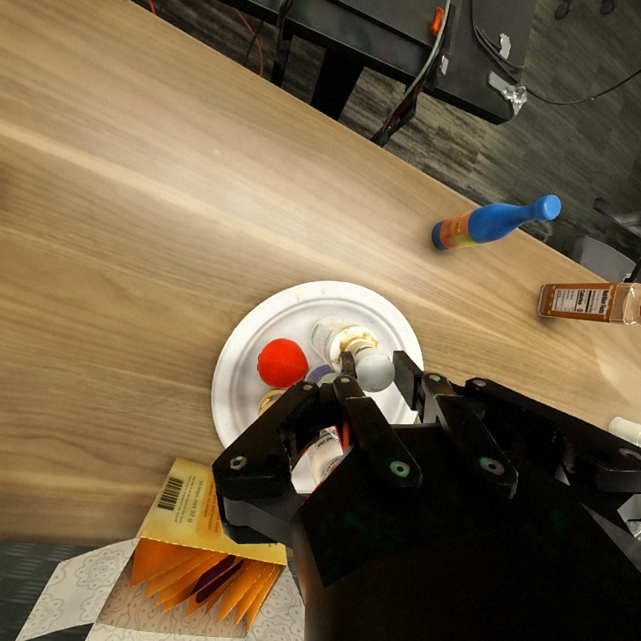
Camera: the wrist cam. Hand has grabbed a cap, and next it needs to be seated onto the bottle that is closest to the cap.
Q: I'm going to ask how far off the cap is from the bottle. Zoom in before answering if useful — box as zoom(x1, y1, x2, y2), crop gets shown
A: zoom(320, 310, 420, 410)
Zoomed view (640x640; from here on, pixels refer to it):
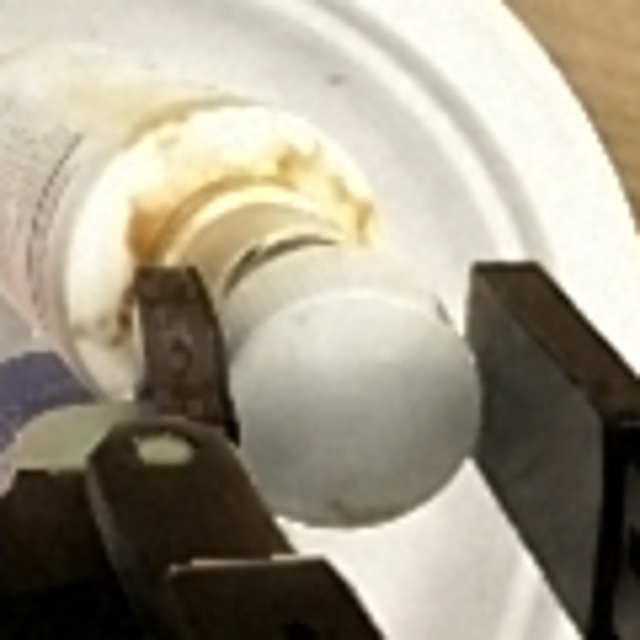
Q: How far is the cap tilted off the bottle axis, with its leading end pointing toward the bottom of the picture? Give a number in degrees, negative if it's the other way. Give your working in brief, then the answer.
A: Leading end at [327, 363]
10 mm back along its center line: [349, 408]
If it were straight, that would be at [372, 394]
The difference has a component of 13.4 px toward the bottom of the picture
At about 9.75 px/mm, that's 13.4 / 9.75 = 1.4 mm
Its tail end leans asin(1.4 / 10) = 8° that way, so its leading end points toward the top of the picture
Answer: -8
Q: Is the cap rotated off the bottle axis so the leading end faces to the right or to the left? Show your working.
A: Leading end at [327, 363]
10 mm back along its center line: [349, 408]
If it were straight, that would be at [372, 394]
The difference has a component of 21.1 px to the left
At about 9.3 px/mm, that's 21.1 / 9.3 = 2.3 mm
Its tail end leans asin(2.3 / 10) = 13° that way, so its leading end points to the right
Answer: right
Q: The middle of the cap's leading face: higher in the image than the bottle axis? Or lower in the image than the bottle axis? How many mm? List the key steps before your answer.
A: Leading end at [327, 363], bottle at [300, 322]
Gap along the axis ≈ 5.4 mm
Pushed straight on, it lands at [306, 348]
Its miss has a component of 26.0 px toward the bottom of the picture
Scale that way ≈ 8.99 px/mm
Offset = 26.0 / 8.99 = 2.9 mm
Answer: 2.9 mm lower
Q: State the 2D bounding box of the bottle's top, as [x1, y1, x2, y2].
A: [207, 226, 391, 418]
